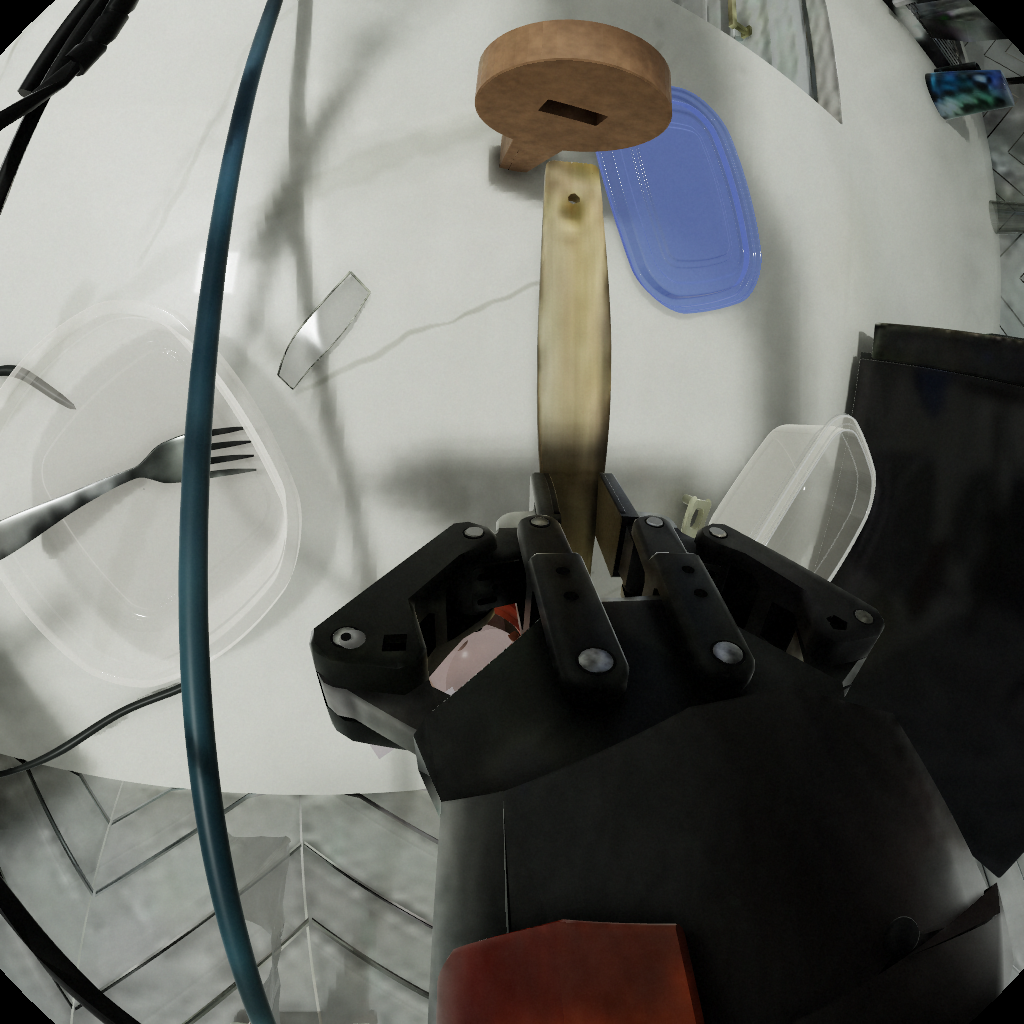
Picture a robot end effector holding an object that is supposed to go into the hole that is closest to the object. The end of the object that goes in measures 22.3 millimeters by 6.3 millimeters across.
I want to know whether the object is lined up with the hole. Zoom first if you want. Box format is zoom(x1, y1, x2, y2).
zoom(350, 0, 710, 360)
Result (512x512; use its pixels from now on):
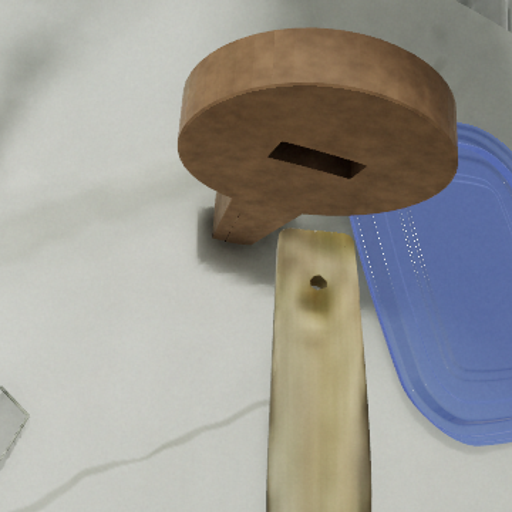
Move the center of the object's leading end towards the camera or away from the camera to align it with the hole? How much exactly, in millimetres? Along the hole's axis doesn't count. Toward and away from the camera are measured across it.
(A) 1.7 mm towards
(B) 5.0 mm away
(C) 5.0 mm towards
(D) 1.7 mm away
C
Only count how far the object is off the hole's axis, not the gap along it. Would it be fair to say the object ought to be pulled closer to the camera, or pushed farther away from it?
pulled
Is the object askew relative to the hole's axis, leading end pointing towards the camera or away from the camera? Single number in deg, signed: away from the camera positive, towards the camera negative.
+11
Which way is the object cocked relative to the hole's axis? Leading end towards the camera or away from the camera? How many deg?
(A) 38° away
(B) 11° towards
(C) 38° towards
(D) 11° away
D
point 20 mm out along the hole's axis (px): [315, 215]
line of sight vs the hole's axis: 59°
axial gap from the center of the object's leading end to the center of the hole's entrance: 24.1 mm
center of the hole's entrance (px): [317, 160]
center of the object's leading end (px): [315, 234]
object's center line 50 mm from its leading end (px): [312, 382]
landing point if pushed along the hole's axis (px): [318, 168]
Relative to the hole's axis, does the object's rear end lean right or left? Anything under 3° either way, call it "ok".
ok
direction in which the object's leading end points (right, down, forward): [0.06, -0.99, -0.11]
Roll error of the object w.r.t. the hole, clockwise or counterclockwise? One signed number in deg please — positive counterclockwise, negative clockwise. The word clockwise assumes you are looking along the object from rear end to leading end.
+17
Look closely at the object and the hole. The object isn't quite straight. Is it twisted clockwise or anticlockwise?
anticlockwise
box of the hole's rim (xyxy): [266, 141, 367, 179]
